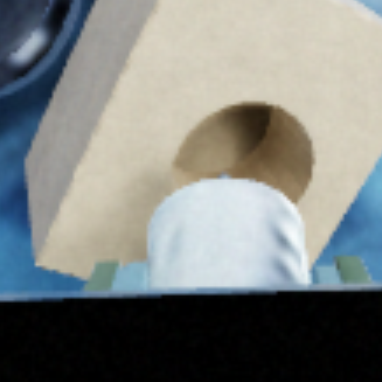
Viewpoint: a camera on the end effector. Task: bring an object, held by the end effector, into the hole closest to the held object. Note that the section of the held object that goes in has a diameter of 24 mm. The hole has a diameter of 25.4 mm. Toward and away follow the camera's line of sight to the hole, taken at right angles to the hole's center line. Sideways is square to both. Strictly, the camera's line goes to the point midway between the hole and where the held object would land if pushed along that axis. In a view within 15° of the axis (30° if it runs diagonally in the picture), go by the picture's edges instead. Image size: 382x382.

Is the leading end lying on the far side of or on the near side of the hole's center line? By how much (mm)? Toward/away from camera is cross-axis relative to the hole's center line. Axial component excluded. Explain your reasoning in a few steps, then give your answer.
Leading end at (223, 178), hole at (244, 171)
Gap along the axis ≈ 1.5 mm
Pushed straight in, it lands at (221, 173)
Its miss has a component of 9.3 px to the near side
Scale that way ≈ 5.01 px/mm
Offset = 9.3 / 5.01 = 1.9 mm
Answer: 1.9 mm to the near side
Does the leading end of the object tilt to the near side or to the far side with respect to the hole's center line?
Near side
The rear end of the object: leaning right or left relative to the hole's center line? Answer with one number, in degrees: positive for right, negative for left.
-18
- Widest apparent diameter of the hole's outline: 149 px
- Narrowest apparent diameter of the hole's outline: 126 px
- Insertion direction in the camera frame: [-0.31, -0.56, 0.77]
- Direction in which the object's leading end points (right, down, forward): [-0.07, -0.74, 0.67]
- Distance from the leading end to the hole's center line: 4.0 mm
